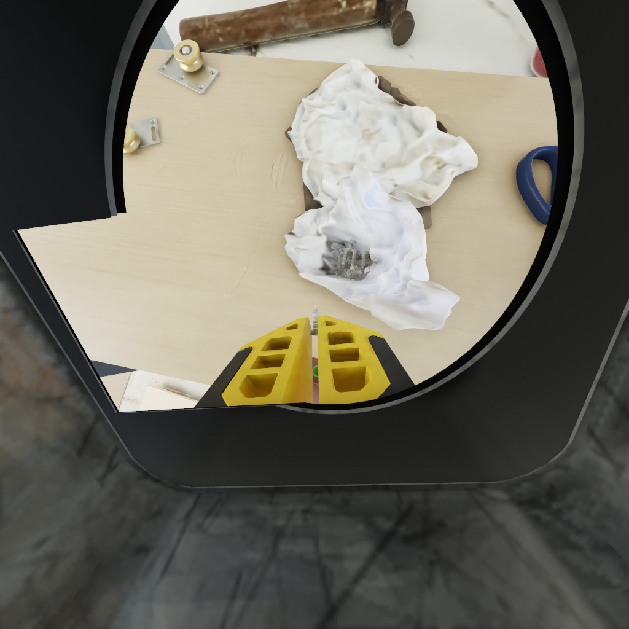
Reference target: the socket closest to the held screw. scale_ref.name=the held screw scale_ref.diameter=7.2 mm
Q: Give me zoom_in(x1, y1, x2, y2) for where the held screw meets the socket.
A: zoom_in(260, 310, 380, 430)
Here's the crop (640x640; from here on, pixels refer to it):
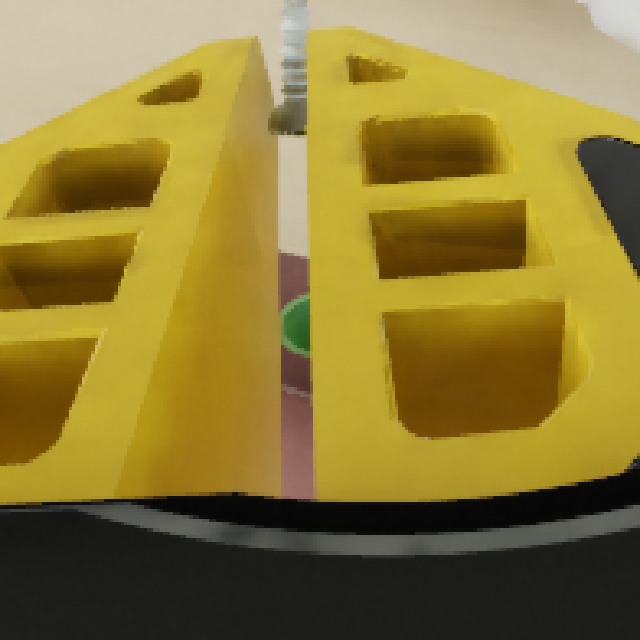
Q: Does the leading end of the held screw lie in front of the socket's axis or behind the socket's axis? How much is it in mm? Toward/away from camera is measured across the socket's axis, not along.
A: in front, 5 mm
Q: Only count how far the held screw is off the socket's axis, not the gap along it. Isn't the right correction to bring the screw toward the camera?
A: No
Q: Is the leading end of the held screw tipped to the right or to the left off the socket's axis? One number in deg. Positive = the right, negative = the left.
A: -2
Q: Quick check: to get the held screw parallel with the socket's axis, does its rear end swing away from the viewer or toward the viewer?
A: toward
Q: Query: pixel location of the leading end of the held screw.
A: x=296, y=131
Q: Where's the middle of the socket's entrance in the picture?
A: x=328, y=323
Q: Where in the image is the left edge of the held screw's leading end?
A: x=262, y=131
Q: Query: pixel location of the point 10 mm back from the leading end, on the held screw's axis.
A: x=296, y=37
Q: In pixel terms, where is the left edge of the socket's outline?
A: x=282, y=325
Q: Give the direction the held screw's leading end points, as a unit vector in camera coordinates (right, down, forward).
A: [0.01, 0.98, 0.19]
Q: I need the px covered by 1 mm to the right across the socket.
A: 8.3
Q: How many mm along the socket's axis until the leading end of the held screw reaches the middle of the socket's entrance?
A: 29 mm
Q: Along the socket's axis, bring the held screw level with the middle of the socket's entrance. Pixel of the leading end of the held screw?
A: x=308, y=355
